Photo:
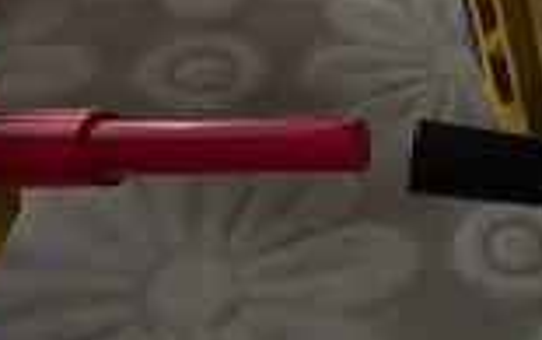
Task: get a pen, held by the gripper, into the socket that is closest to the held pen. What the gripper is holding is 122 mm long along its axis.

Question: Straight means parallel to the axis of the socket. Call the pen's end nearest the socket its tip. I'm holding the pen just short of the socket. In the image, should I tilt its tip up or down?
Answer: Down
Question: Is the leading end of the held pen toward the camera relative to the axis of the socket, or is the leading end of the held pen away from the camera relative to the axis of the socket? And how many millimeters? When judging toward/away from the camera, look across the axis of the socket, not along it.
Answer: Unclear from this view: probably between 14.0 mm toward and 13.0 mm away. A closer look or another angle would help.
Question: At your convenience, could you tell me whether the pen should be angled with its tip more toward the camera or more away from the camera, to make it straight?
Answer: Away
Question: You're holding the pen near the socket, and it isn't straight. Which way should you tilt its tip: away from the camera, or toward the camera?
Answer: away
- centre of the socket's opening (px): (412, 155)
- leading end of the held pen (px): (361, 146)
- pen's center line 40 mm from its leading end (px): (74, 149)
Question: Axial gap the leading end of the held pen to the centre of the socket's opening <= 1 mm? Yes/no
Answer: no
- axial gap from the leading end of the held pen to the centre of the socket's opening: 6.7 mm
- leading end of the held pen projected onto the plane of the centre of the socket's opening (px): (412, 152)
